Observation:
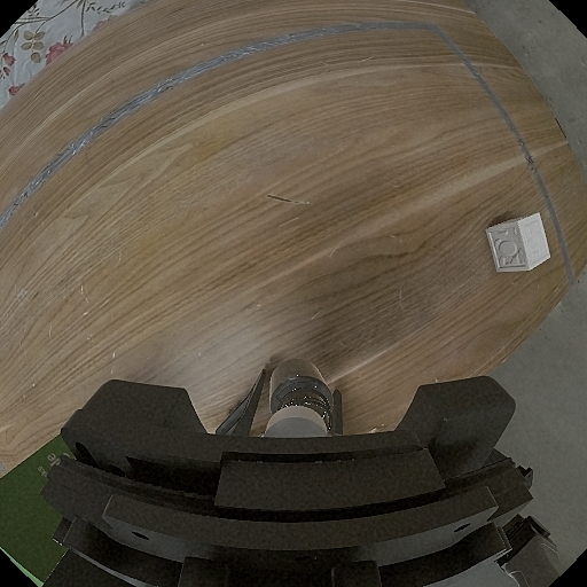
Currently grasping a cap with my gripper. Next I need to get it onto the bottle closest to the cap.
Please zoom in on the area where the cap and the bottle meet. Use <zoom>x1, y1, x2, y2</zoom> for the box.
<zoom>230, 370, 350, 490</zoom>
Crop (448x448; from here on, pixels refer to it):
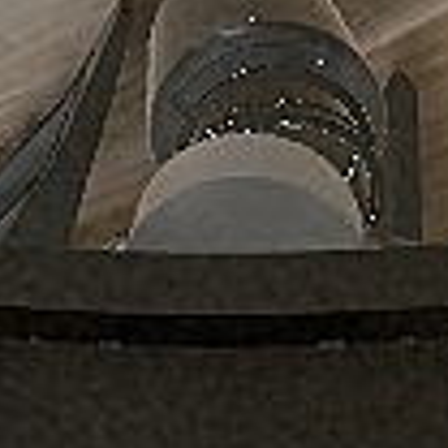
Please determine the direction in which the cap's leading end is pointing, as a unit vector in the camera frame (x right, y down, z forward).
[0.04, 0.07, 1.00]
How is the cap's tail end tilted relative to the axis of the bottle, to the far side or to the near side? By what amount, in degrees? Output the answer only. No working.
near side, 7 degrees
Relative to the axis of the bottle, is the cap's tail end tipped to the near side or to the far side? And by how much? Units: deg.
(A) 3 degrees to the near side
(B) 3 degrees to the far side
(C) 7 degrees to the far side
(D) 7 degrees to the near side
D
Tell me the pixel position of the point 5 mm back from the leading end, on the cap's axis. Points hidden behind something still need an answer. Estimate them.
(247, 247)
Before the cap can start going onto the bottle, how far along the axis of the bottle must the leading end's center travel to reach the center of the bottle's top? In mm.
3.7 mm
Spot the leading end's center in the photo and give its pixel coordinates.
(248, 234)
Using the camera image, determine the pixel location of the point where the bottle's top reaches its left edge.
(189, 223)
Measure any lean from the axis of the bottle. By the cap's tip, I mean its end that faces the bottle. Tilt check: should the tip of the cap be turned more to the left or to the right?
left
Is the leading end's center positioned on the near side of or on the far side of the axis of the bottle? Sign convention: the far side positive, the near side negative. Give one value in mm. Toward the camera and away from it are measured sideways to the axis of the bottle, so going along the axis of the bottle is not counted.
2.2
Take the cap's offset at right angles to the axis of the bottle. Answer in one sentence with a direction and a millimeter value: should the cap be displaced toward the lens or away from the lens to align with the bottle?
It should be displaced 2.2 mm toward the lens.
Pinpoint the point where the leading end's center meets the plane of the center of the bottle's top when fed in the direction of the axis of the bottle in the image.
(246, 224)
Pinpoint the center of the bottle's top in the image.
(287, 204)
